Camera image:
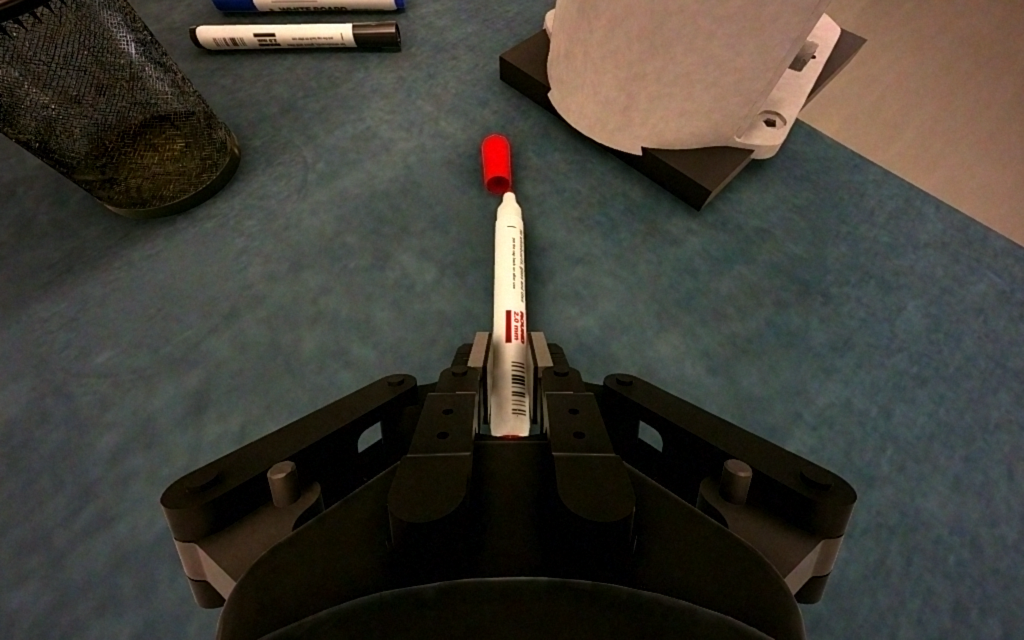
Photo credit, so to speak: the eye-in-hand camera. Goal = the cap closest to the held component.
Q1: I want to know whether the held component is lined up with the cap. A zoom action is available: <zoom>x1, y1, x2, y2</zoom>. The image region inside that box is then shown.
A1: <zoom>450, 120, 560, 230</zoom>
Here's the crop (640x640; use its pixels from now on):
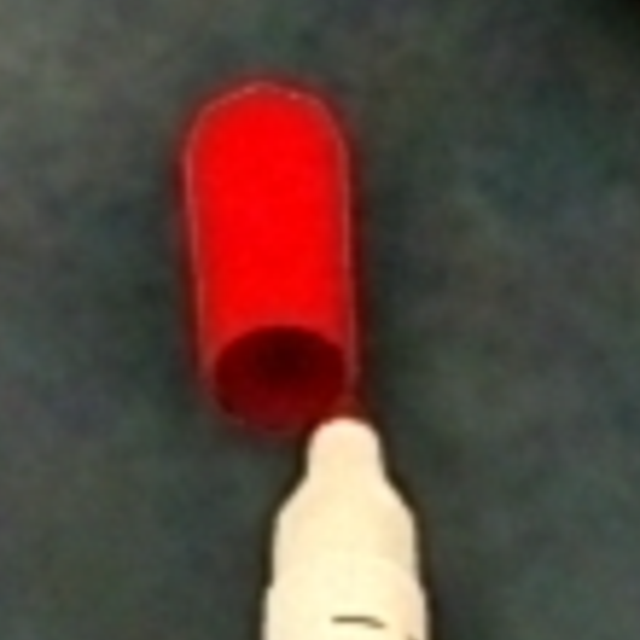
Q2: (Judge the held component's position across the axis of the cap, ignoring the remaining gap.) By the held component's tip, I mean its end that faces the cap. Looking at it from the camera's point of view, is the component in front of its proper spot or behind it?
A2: front
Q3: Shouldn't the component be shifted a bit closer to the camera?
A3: No
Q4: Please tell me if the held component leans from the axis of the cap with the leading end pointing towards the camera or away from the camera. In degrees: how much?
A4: 4 deg away
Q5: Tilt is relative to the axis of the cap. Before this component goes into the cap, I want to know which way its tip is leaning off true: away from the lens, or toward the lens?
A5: Away from the lens
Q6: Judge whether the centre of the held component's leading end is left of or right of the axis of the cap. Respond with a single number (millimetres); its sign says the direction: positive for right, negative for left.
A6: +6.1
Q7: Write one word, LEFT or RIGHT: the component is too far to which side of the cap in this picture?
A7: RIGHT
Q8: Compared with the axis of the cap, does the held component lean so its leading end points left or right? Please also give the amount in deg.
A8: 3 deg right
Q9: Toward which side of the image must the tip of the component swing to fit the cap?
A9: Left
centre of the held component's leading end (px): [344, 401]
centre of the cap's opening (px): [280, 377]
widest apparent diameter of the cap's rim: 131 px
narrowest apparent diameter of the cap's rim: 97 px
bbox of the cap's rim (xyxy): [215, 327, 345, 424]
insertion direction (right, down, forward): [-0.07, -0.91, 0.41]
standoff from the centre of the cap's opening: 11.2 mm
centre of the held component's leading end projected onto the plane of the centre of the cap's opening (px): [337, 315]
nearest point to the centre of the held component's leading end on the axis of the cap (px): [286, 462]
